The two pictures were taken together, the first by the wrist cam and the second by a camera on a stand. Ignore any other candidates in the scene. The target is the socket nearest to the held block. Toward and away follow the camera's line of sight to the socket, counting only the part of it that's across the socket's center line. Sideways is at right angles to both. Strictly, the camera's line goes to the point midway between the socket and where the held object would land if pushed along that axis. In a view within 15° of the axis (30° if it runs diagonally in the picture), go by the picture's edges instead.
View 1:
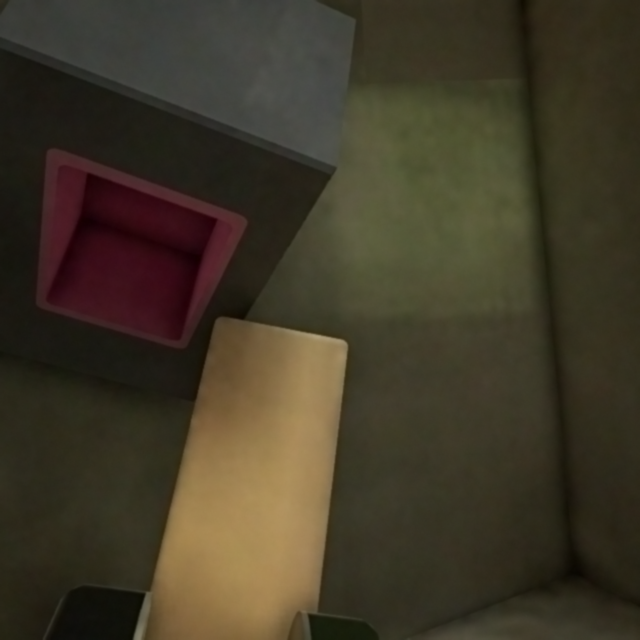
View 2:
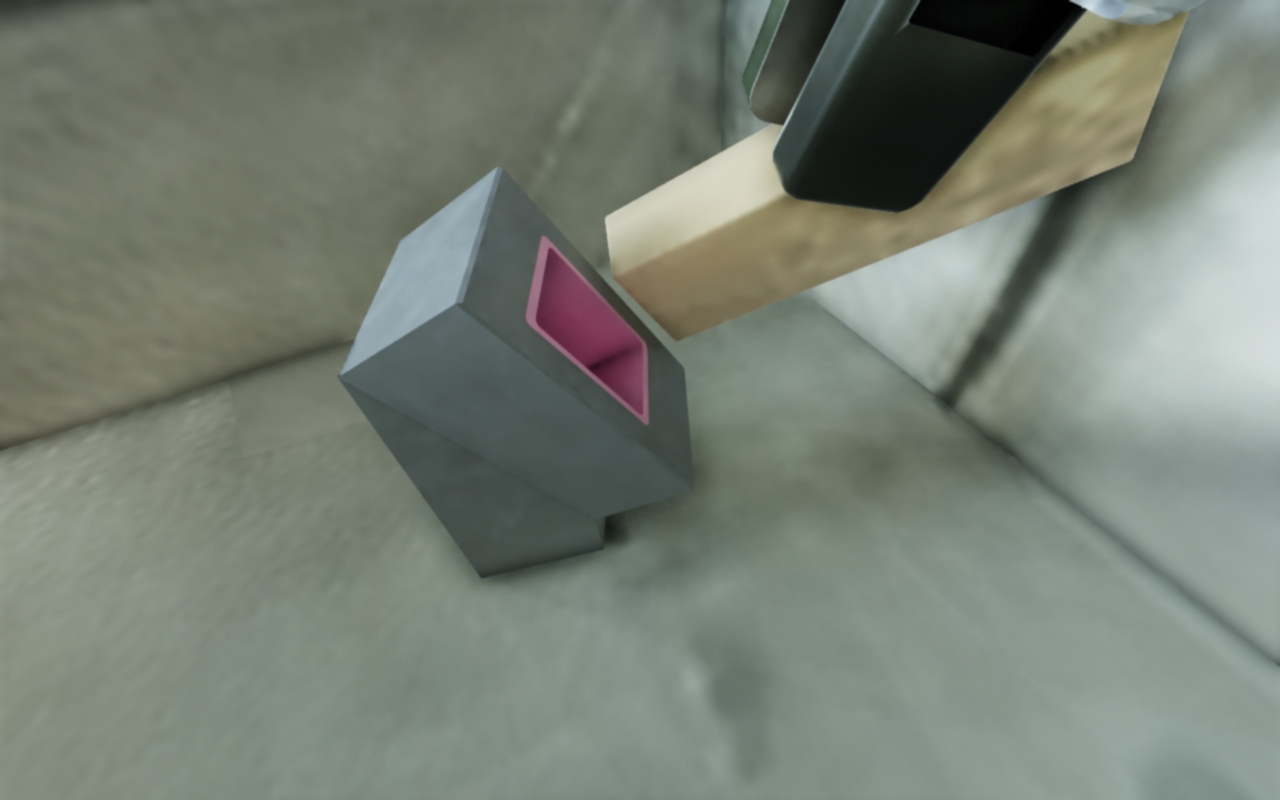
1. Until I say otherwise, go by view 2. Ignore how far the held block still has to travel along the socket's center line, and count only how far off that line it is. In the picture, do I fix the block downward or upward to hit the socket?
Fix it downward in the picture.
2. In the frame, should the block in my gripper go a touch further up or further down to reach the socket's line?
down
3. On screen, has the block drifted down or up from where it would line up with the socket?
Up
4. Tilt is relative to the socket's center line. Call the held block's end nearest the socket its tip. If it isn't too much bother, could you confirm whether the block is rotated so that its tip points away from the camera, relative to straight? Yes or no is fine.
No
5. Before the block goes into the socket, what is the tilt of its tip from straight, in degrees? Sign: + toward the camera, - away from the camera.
+2.4°
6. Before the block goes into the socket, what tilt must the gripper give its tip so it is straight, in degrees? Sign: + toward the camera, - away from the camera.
-2.4°
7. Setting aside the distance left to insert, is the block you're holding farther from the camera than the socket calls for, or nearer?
Farther
